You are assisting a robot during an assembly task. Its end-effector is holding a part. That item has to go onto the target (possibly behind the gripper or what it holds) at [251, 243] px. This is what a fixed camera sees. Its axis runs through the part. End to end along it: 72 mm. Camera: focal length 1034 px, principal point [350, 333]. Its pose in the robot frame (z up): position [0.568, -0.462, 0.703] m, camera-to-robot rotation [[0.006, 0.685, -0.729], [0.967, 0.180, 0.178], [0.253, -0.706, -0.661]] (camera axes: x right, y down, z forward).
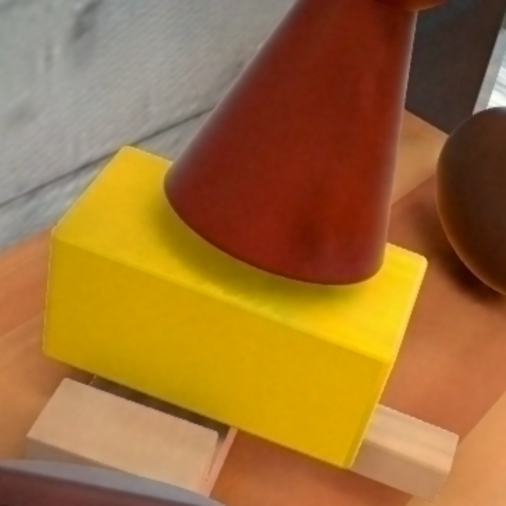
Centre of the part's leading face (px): [274, 222]
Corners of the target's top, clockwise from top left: [124, 140], [431, 255], [396, 360], [47, 229]
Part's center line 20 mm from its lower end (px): [317, 114]
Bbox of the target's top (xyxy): [47, 140, 431, 360]
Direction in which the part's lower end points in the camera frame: [-0.38, 0.80, 0.46]
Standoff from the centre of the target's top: 5.5 mm
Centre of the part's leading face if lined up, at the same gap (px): [257, 217]
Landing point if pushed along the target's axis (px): [267, 247]
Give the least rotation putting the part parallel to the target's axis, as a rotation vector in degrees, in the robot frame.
[8, 12, 0]
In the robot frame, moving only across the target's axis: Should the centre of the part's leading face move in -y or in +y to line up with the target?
-y
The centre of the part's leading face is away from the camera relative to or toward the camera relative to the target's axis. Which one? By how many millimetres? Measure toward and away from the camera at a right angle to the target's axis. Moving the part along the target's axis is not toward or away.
0.0 mm
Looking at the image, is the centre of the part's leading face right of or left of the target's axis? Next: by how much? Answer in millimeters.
2.9 mm right
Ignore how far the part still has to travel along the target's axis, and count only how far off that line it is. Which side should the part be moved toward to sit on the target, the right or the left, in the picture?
left
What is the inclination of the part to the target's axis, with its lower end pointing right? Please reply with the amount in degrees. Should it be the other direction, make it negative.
-7
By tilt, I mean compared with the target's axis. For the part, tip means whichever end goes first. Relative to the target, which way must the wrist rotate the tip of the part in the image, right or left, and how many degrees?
Right, 7 degrees
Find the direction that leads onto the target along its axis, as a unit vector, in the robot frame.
[0.00, 0.00, -1.00]
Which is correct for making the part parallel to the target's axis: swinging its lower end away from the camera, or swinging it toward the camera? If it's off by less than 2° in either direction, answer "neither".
Away
